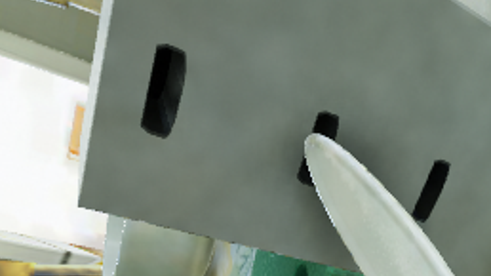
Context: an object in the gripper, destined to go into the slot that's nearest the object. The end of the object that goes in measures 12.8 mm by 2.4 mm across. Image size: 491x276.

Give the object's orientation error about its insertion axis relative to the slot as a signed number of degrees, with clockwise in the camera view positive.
8°

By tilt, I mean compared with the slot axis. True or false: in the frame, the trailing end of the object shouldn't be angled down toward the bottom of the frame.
True

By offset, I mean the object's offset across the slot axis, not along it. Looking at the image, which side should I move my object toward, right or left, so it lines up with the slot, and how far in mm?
Right, 2 mm

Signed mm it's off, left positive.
2 mm

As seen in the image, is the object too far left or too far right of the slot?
Too far left

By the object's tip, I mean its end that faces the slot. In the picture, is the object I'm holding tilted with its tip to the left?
Yes

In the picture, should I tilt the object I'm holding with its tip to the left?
No

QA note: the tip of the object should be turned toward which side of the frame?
Right

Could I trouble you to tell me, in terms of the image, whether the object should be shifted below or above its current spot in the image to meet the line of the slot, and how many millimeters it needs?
Below, 4 mm
